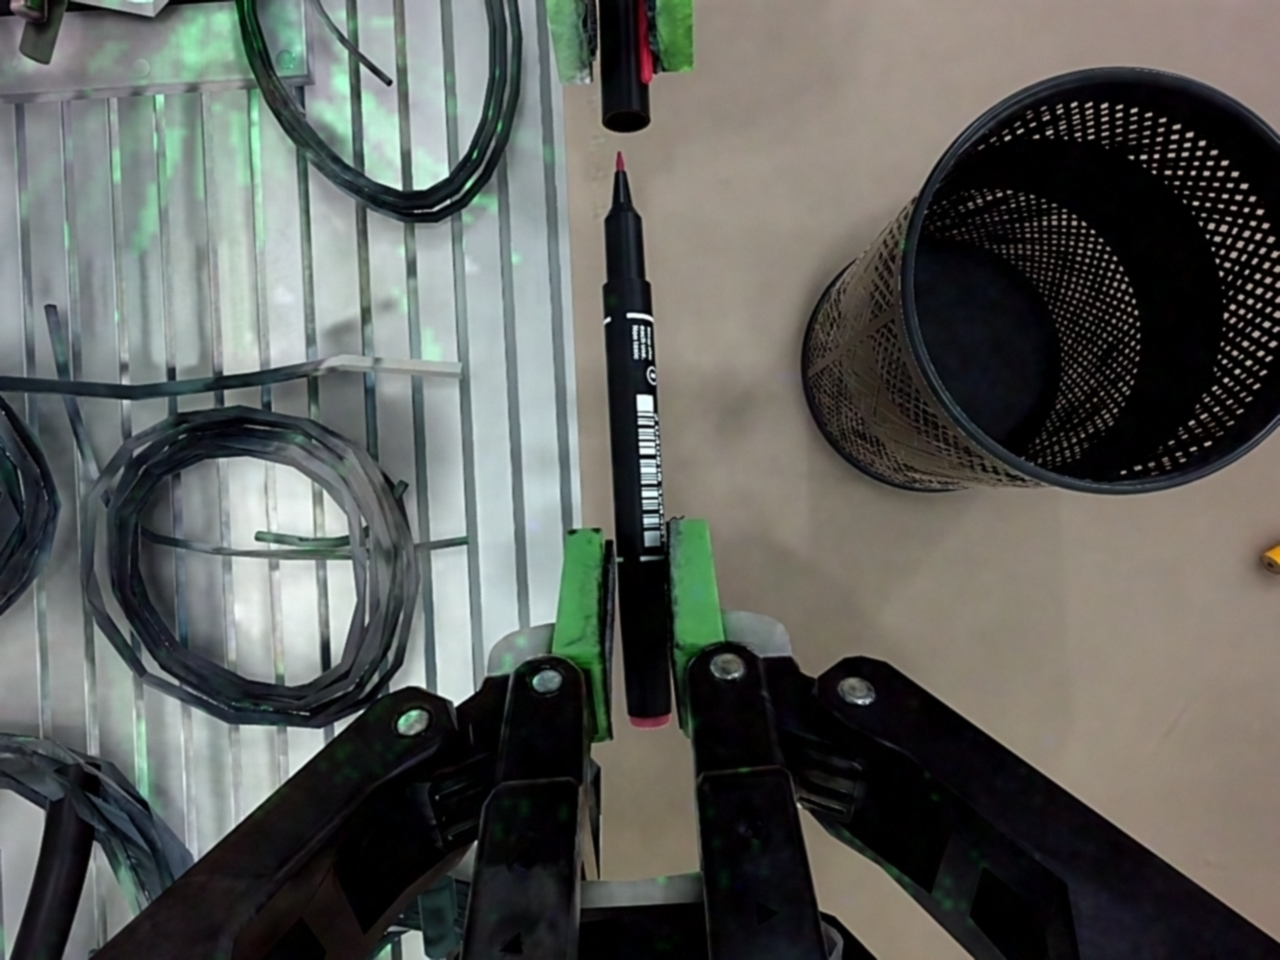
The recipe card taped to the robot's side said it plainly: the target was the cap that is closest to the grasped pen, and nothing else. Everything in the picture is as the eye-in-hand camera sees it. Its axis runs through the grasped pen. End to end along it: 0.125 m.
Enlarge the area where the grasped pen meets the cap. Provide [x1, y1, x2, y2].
[520, 60, 740, 280]
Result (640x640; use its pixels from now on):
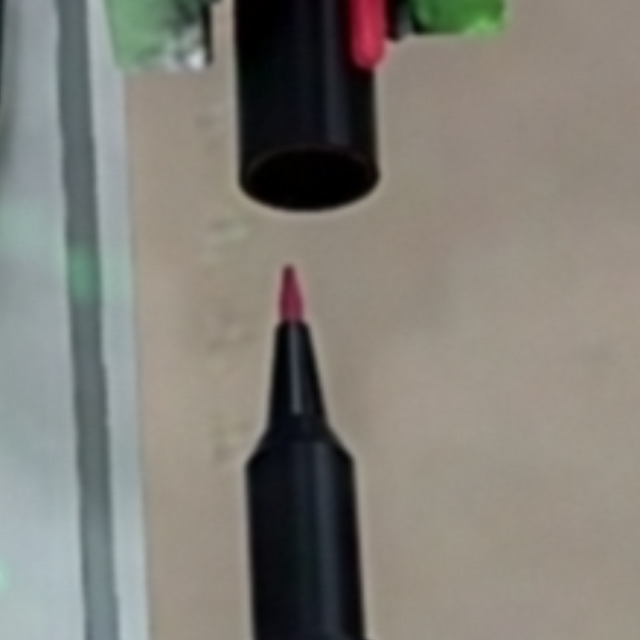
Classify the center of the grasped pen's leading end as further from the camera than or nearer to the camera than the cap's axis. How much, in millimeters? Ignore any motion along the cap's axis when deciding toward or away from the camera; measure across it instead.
further, 2 mm
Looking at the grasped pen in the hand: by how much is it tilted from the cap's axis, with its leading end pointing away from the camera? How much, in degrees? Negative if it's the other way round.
5
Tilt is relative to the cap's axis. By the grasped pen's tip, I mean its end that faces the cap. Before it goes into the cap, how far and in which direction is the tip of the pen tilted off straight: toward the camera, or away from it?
5° away from the camera
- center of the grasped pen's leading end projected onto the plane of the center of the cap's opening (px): x=286, y=191
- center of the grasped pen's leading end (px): x=288, y=265
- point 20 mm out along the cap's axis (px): x=318, y=443
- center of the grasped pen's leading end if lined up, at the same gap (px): x=311, y=253
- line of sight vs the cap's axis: 64°
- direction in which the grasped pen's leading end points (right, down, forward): [-0.05, -0.99, 0.09]
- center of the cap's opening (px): x=308, y=179
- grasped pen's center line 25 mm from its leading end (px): x=306, y=582
